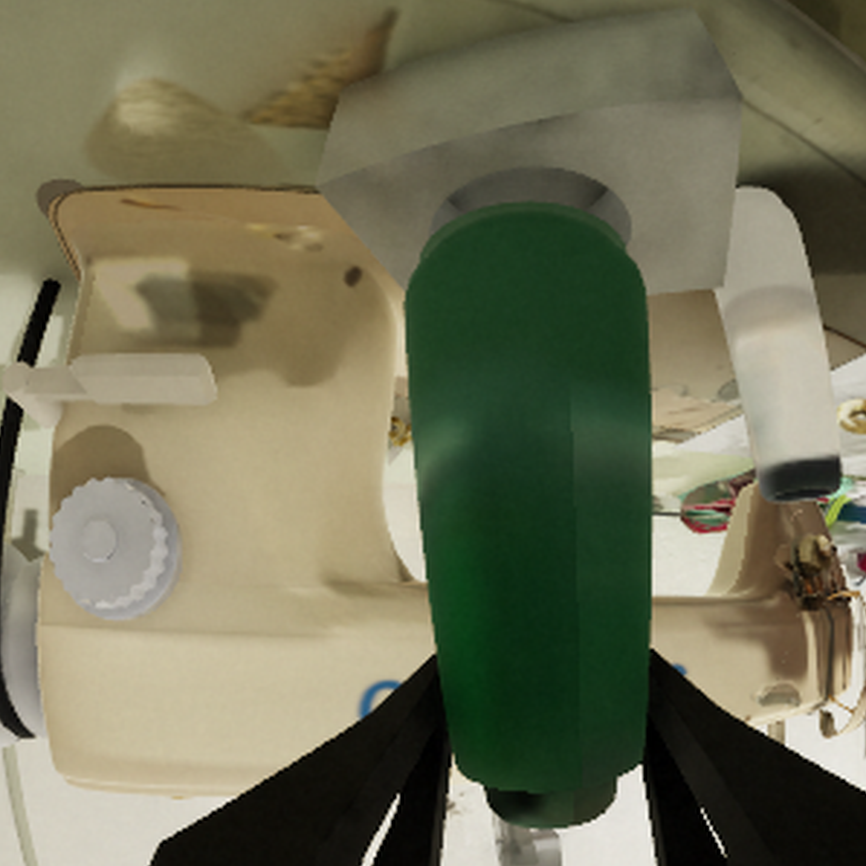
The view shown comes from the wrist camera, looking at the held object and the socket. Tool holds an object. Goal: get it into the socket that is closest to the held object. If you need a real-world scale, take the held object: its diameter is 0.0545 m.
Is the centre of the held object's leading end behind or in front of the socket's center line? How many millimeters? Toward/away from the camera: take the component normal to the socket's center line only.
16 mm in front

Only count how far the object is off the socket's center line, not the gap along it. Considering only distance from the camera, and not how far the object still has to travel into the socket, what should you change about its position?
Move it farther from the camera

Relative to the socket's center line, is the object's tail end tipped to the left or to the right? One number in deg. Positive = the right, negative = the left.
0

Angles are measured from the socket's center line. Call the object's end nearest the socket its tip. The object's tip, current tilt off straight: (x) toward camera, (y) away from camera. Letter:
x

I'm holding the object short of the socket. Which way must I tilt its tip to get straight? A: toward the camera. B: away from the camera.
B
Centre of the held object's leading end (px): (523, 266)
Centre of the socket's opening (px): (530, 238)
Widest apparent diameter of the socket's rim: 203 px
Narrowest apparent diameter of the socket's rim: 126 px
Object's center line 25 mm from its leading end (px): (528, 361)
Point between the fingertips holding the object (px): (543, 673)
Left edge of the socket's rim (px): (430, 247)
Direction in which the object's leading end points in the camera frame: [-0.05, -0.99, 0.11]
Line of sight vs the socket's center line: 50 degrees
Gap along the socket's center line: 22 mm
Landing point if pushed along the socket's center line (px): (519, 201)
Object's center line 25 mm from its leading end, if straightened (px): (528, 358)
